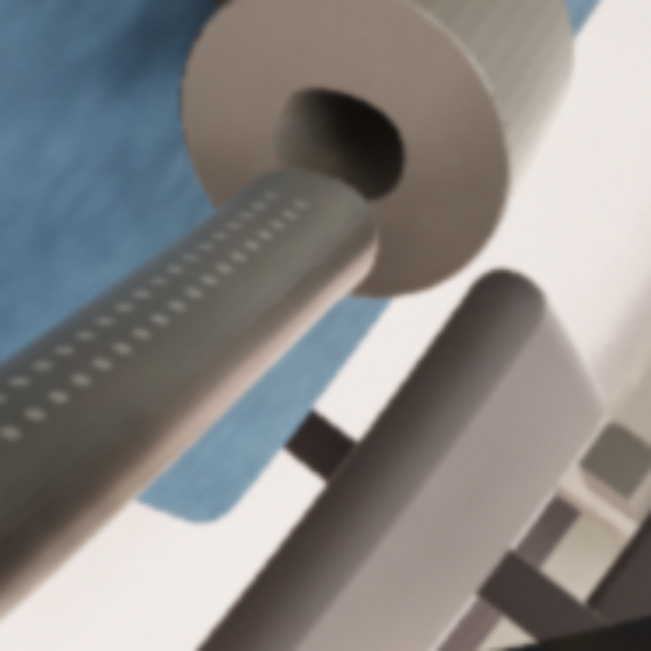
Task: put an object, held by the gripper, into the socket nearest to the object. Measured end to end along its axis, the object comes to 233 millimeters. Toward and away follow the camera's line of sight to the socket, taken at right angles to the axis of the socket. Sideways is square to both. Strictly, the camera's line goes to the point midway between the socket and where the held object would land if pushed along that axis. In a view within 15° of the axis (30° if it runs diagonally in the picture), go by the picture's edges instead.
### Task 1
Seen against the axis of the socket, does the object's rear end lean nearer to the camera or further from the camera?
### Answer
nearer

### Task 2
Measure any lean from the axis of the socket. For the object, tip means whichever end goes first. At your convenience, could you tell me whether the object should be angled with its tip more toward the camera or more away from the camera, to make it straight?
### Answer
Toward

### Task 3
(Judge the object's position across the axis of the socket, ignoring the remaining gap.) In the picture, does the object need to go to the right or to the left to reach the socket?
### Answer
It needs to go to the left.

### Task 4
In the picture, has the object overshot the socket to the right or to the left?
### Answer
It has overshot to the right.

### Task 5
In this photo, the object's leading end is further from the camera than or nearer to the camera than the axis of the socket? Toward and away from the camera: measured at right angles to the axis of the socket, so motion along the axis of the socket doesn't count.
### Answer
nearer

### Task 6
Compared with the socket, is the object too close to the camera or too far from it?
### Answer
Too close
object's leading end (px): (313, 224)
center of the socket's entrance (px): (337, 145)
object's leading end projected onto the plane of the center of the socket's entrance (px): (375, 145)
